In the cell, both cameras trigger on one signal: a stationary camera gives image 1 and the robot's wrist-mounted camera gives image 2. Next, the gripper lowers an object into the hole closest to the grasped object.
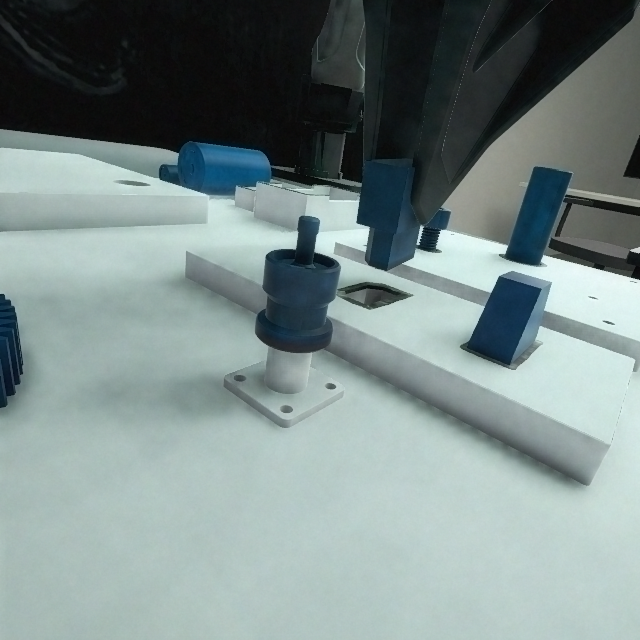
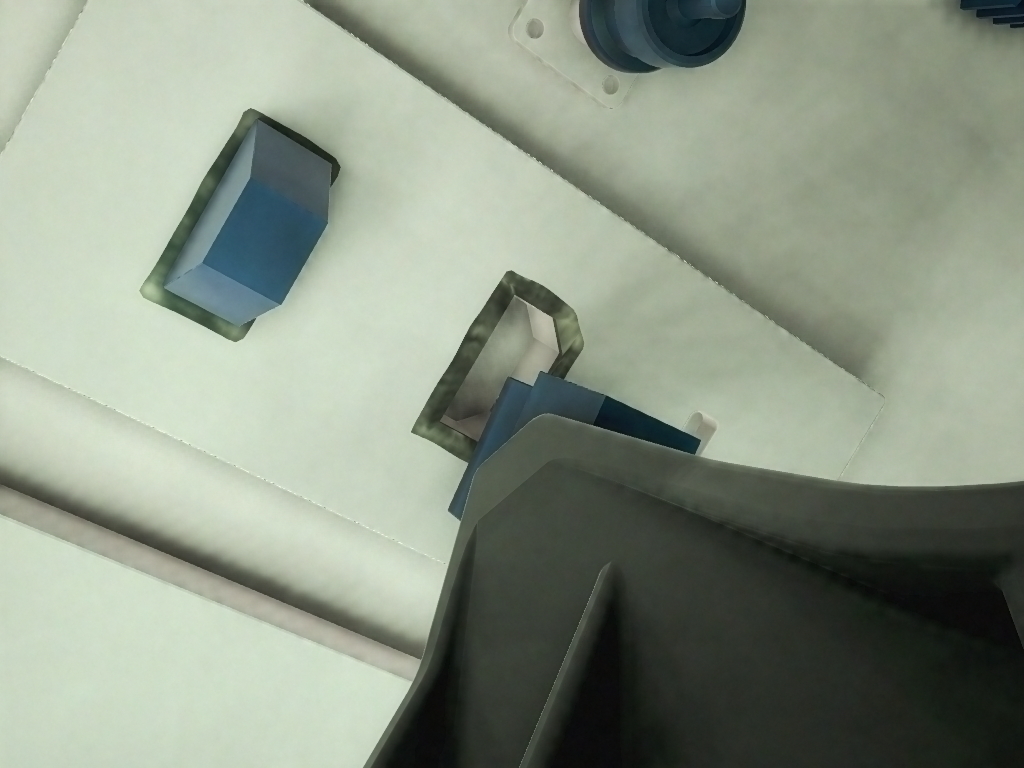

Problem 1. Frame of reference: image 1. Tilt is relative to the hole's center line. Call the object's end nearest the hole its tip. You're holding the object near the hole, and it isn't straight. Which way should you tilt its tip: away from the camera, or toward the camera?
toward
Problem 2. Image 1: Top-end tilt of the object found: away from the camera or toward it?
The top end is tilted 5° toward the camera.
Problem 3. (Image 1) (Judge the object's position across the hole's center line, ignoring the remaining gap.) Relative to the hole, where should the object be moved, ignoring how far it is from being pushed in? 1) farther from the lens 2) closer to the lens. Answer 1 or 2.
2
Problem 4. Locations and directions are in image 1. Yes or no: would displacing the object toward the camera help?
Yes
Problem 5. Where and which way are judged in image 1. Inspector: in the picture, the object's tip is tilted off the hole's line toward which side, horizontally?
Right
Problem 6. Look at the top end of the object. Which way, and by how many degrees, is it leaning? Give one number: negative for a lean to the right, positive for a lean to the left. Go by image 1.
+2°
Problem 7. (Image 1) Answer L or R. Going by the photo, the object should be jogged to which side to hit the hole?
L
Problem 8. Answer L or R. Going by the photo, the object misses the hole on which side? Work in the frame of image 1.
R
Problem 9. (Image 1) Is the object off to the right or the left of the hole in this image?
The right
